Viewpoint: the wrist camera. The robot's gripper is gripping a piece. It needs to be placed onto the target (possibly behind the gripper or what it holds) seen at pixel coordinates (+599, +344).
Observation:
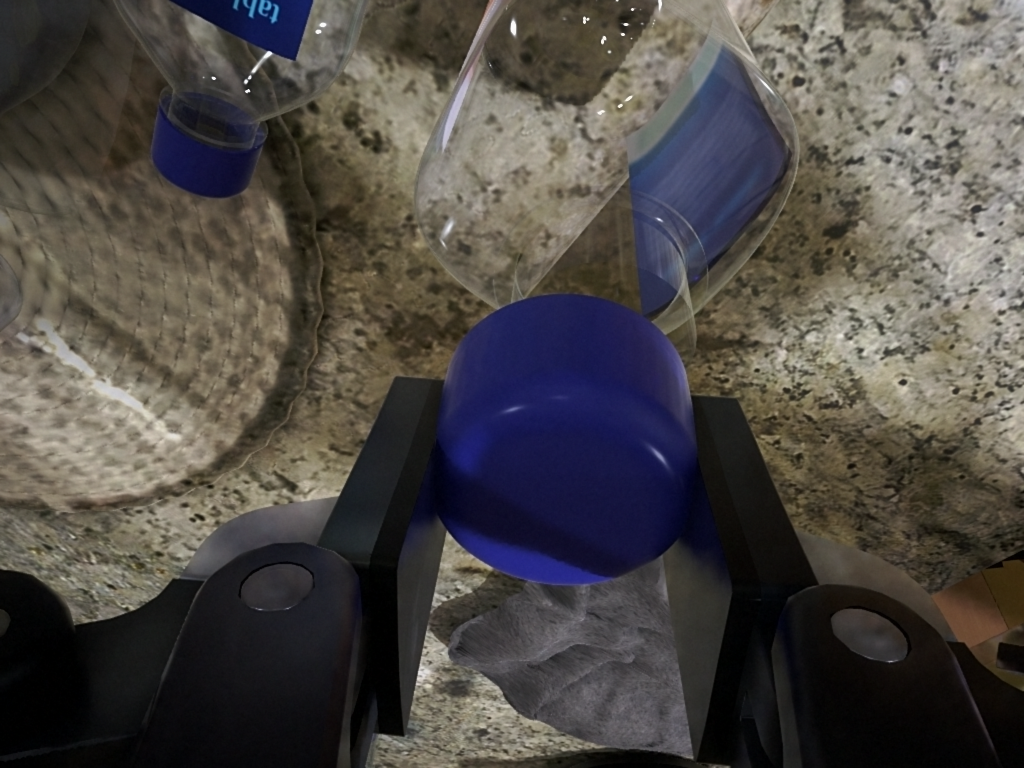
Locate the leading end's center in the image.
(565, 398)

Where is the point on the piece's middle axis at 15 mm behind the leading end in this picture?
(562, 477)

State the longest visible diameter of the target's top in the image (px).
190

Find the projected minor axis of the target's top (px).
151

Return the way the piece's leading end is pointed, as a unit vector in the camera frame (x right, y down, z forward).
[0.08, -0.59, 0.81]

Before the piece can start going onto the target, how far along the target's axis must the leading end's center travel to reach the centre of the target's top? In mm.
7.8 mm

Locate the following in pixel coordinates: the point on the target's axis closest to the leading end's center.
(600, 381)

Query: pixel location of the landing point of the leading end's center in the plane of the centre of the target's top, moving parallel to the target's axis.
(566, 361)

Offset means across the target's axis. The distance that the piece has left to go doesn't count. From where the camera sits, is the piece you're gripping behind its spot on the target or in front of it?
Behind

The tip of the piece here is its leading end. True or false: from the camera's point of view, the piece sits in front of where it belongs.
False

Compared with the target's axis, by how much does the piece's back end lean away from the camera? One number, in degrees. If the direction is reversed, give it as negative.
-4
